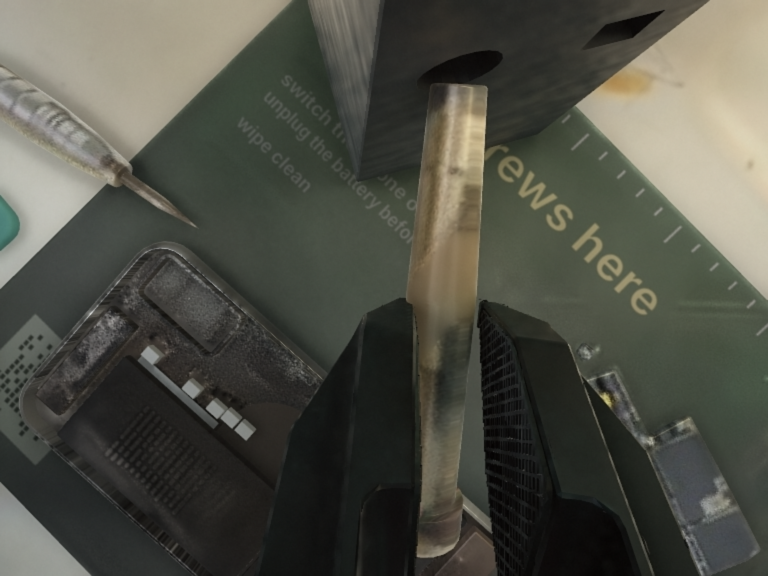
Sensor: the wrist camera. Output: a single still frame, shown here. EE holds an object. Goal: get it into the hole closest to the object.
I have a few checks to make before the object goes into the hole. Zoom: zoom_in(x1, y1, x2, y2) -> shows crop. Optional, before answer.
zoom_in(340, 0, 750, 410)
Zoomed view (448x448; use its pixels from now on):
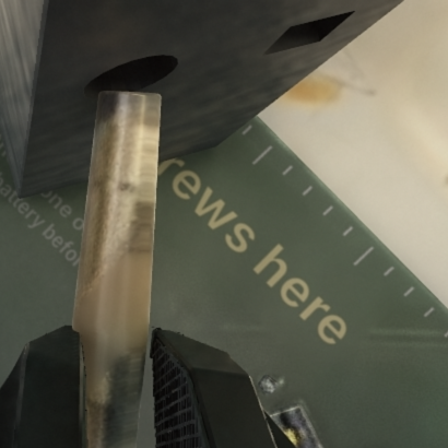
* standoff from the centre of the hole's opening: 0.0020 m
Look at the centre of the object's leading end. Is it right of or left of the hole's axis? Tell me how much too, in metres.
0.0005 m left
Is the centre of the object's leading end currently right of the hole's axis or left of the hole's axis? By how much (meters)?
0.0005 m left
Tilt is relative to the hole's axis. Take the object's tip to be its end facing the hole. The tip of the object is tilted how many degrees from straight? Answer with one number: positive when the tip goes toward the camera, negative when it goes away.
+14.1°
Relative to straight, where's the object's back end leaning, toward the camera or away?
It's leaning away from the camera.
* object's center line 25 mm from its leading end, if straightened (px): (174, 258)
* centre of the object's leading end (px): (130, 92)
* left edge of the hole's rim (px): (83, 94)
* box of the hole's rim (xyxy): [83, 55, 177, 98]
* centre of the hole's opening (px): (130, 78)
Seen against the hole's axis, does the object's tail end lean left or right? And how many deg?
20.7° left
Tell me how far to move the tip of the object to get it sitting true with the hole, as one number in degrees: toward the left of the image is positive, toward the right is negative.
20.7°
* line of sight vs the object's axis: 88.5°
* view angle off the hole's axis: 73.1°
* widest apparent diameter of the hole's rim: 100 px
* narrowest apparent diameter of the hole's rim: 30 px
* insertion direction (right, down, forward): [-0.26, -0.96, -0.02]
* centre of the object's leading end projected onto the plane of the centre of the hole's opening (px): (126, 79)
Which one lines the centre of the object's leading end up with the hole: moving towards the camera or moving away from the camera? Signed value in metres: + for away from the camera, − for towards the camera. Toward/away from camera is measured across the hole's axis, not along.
0.0002
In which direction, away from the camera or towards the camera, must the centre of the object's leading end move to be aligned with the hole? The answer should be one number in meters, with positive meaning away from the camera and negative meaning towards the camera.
0.0002
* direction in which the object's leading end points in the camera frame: [0.05, -0.95, -0.32]
